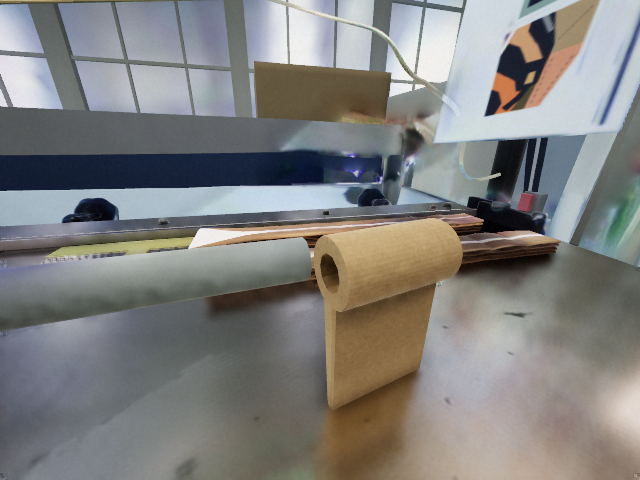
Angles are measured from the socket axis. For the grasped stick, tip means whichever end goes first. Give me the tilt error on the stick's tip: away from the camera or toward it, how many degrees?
Toward the camera, 3°

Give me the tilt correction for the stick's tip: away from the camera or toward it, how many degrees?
Away from the camera, 3°

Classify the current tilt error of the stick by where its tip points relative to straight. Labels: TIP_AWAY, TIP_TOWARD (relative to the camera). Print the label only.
TIP_TOWARD

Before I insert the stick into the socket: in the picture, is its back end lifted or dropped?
Lifted

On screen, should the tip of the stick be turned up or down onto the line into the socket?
up

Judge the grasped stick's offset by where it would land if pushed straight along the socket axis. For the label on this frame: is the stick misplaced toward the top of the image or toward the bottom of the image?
Top

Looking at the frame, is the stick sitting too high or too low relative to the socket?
Too high

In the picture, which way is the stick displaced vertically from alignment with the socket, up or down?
Up

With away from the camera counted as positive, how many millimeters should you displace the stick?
4.9 mm
